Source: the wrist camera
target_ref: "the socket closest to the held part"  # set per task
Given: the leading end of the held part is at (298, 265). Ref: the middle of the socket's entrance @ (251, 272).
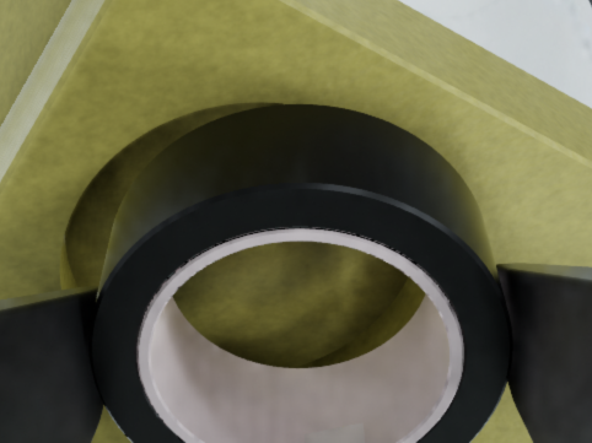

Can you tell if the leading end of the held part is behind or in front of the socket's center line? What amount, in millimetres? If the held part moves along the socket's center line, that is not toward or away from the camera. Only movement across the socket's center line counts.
In front, 2 mm
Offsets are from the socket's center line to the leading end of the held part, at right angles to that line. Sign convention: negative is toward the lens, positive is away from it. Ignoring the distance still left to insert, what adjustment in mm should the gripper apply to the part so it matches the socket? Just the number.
2
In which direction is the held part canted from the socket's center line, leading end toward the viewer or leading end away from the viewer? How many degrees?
Toward, 2.0°
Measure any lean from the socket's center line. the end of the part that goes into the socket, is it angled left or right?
right
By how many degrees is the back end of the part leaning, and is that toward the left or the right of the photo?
6.4°, toward the left.
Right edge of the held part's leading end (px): (488, 246)
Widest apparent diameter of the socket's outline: 379 px
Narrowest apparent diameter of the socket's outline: 313 px
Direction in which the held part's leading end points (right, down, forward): [0.03, -0.48, 0.88]
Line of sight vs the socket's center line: 35.2°
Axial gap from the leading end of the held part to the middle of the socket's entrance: 4 mm
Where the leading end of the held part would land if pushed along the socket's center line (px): (294, 250)
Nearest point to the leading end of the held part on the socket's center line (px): (253, 287)
